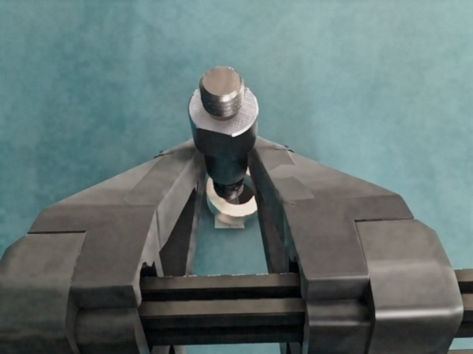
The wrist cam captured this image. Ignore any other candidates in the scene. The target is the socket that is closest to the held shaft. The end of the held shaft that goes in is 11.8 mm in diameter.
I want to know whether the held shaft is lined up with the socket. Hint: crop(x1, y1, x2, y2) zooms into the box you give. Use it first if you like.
crop(160, 110, 300, 250)
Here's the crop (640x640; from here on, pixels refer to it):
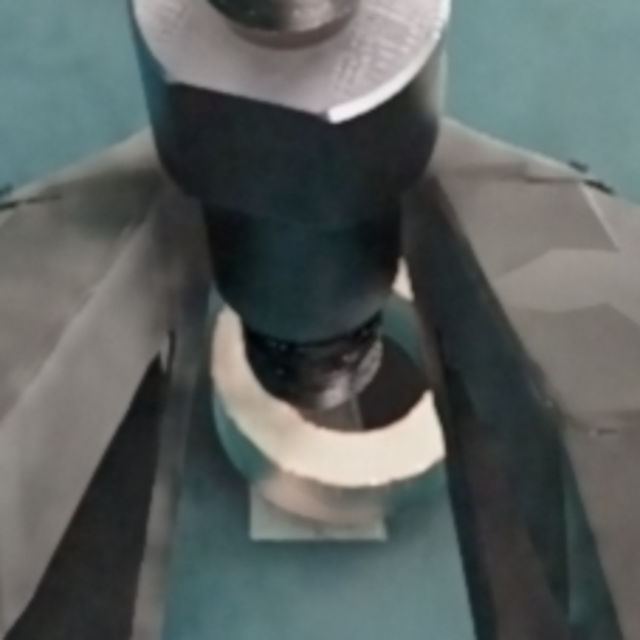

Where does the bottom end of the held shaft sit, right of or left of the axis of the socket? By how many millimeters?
3.3 mm left

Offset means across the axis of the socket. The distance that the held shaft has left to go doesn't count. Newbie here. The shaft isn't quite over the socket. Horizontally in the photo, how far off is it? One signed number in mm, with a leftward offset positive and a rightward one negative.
+3.3 mm

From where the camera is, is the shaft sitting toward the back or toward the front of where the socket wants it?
front

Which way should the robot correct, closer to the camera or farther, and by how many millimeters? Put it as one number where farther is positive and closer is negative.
+4.0 mm
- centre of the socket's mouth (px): (351, 355)
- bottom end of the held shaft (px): (314, 355)
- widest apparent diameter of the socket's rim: 170 px
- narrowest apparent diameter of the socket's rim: 153 px
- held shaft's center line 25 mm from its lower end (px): (304, 218)
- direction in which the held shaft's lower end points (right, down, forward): [0.01, 0.44, 0.90]
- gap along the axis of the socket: 7.8 mm
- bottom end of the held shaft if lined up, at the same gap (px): (357, 318)
